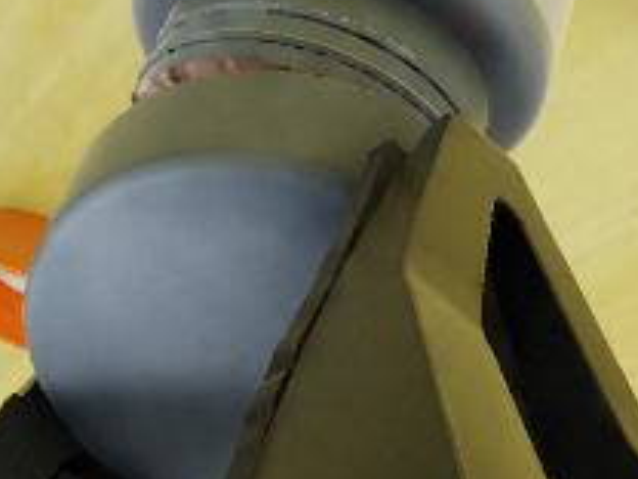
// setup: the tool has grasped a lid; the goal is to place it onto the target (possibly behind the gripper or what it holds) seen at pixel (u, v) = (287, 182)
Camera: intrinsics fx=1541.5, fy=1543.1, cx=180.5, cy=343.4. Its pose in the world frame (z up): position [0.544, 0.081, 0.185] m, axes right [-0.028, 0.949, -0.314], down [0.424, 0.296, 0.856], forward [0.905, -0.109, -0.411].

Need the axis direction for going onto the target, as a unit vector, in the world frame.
[0.00, 0.00, -1.00]
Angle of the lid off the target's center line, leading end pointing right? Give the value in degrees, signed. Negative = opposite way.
-1
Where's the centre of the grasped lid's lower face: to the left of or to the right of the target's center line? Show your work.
Leading end at (282, 272), target at (287, 182)
Gap along the axis ≈ 11.2 mm
Pushed straight on, it lands at (311, 189)
Its miss has a component of 24.8 px right
Scale that way ≈ 8.85 px/mm
Offset = 24.8 / 8.85 = 2.8 mm
Final answer: Right
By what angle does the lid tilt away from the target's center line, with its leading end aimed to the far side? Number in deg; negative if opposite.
24
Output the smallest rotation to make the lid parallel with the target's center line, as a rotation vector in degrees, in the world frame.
[3, 24, 0]
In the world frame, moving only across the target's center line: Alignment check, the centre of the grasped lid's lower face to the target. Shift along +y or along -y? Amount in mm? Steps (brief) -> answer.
Move right ≈ -2.8 mm, along [0.08, 1.00, 0.00]
Move to the far side ≈ 0.4 mm, along [1.00, -0.08, 0.00]
y: -2.8 × 1.0 + 0.4 × -0.08 = -2.8 mm
Final answer: 2.8 mm -y
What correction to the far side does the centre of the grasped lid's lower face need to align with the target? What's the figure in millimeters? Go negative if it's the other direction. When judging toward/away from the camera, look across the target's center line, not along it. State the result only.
0.4
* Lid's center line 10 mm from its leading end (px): (265, 328)
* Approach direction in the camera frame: [0.31, -0.86, 0.41]
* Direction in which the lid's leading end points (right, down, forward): [0.23, -0.63, 0.74]
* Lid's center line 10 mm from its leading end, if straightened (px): (255, 350)
